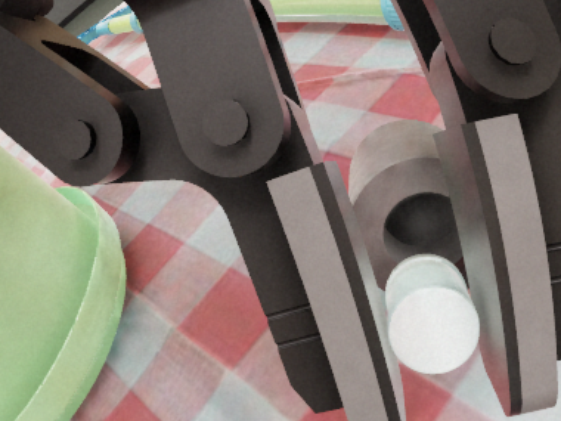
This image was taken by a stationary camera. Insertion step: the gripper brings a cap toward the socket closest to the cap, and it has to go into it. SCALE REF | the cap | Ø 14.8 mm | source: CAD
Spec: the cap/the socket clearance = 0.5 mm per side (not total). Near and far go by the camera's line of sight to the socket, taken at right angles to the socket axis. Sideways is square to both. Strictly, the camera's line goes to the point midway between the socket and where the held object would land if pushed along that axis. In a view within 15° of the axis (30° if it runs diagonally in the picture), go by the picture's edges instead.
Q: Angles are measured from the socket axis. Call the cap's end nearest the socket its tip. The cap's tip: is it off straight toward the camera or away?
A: Away, by 16°.
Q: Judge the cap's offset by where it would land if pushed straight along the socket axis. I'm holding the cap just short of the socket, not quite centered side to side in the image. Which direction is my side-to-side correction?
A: Rightward.
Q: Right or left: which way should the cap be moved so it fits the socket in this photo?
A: right
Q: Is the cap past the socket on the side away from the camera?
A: Yes
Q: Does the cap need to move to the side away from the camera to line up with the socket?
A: No
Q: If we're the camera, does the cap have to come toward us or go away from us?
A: toward us
